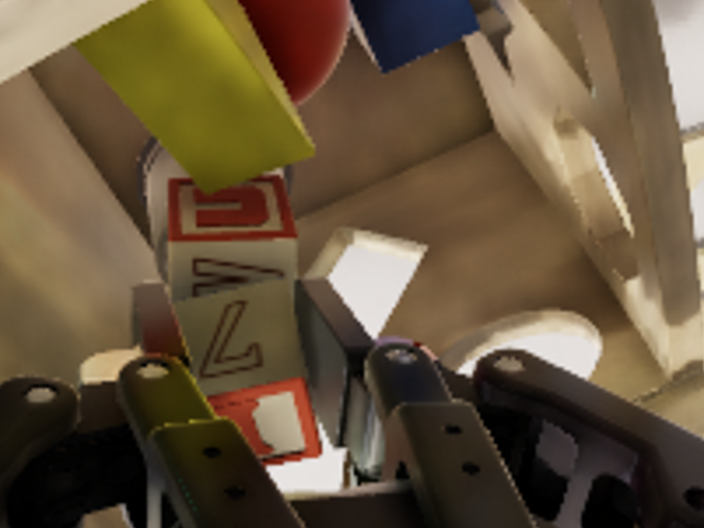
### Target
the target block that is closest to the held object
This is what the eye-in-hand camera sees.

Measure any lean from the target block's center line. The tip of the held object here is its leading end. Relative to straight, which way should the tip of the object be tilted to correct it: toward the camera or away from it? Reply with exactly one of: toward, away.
away

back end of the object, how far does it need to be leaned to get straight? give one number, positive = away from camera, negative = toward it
-7°

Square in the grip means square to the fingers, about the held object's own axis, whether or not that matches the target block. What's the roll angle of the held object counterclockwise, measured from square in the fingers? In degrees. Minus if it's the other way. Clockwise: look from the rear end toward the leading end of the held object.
19

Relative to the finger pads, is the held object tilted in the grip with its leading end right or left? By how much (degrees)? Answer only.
4° right

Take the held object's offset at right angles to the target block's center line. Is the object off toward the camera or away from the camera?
away from the camera

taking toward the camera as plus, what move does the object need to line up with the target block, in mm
+9.8 mm

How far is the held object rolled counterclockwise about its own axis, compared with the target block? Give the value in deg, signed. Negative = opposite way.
14

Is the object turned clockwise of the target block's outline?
No.
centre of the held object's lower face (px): (236, 332)
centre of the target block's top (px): (233, 292)
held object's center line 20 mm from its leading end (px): (243, 397)
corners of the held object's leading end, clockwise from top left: (158, 303), (286, 274), (306, 359), (190, 383)
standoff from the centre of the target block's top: 3.0 mm
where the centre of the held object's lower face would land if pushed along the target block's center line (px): (235, 325)
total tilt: 7°
